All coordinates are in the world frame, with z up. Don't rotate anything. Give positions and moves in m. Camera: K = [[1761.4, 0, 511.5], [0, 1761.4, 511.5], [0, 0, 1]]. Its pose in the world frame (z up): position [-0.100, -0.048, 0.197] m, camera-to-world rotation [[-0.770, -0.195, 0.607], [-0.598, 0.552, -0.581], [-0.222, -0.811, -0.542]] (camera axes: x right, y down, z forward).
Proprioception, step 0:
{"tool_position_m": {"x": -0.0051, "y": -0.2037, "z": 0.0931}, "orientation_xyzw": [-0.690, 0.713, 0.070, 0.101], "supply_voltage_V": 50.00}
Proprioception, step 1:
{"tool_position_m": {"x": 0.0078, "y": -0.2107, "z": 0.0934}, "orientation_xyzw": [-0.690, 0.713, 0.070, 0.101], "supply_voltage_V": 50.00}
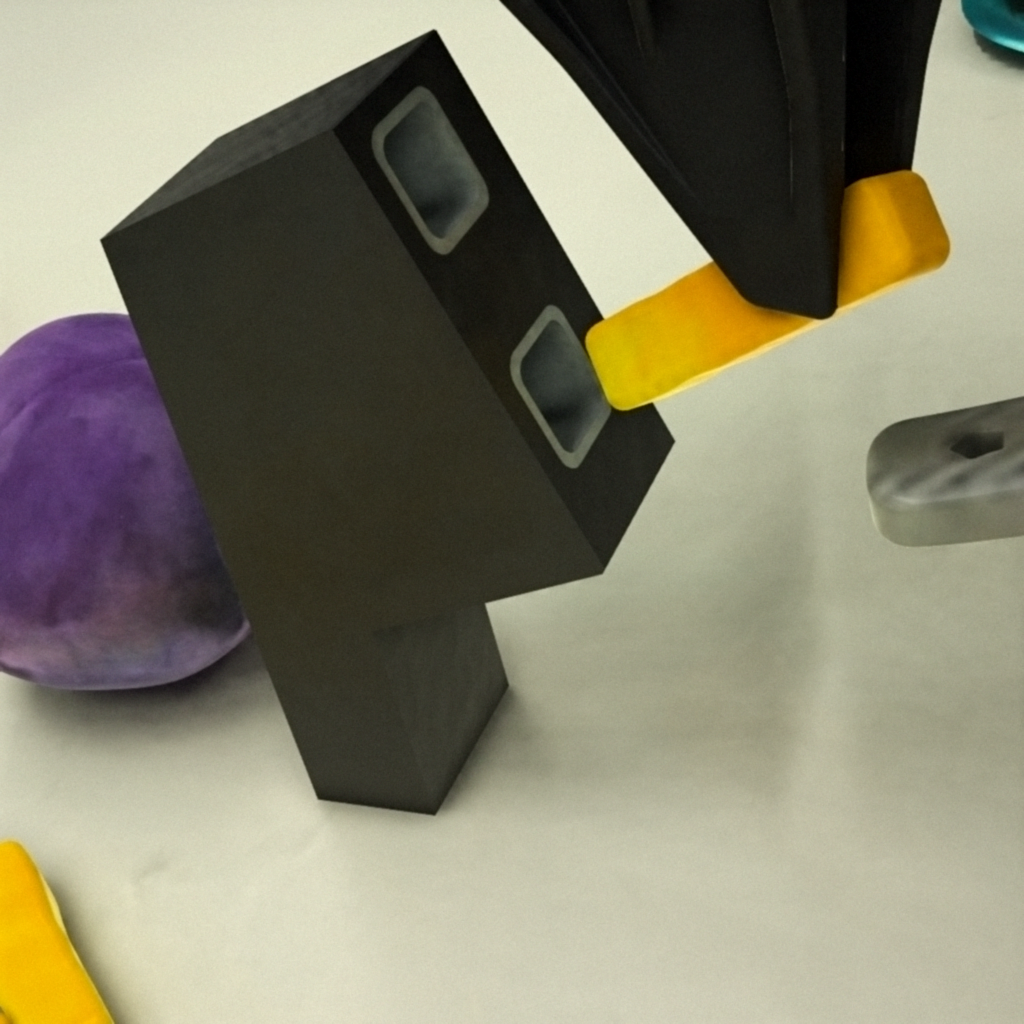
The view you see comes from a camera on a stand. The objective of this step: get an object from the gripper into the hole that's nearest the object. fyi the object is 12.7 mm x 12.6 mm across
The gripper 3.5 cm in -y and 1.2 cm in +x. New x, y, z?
{"x": 0.0198, "y": -0.2457, "z": 0.0934}
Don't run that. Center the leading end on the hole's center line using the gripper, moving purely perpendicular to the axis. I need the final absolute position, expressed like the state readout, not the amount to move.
{"x": 0.0079, "y": -0.2112, "z": 0.0933}
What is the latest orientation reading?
[-0.690, 0.713, 0.070, 0.101]
